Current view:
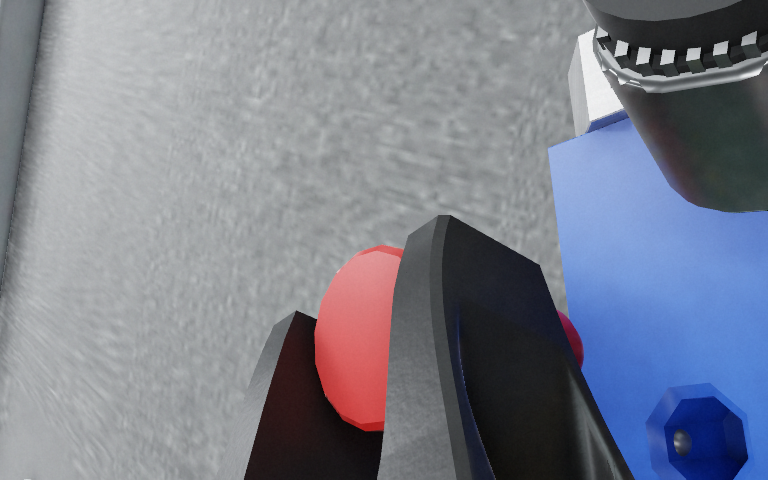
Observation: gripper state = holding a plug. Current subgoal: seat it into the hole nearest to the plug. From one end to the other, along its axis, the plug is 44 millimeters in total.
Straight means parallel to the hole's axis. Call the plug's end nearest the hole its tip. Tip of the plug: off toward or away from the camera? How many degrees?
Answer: Away, 4°
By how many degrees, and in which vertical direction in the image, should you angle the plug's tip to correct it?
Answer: 3° up
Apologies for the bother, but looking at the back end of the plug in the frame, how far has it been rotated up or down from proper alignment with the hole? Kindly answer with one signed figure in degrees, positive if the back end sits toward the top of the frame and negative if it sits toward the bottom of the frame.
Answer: +3°
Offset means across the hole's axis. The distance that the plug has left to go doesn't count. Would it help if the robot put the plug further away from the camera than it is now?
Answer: No
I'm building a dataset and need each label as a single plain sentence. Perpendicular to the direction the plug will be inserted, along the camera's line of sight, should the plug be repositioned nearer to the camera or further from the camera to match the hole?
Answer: It should be repositioned nearer to the camera.
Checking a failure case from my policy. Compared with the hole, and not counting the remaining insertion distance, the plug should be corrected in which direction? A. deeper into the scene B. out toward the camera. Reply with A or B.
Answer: B
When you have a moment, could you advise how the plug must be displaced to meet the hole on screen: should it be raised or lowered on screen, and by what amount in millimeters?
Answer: Lowered, 17 mm
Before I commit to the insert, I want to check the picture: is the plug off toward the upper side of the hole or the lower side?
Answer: It's off toward the upper side in the picture.
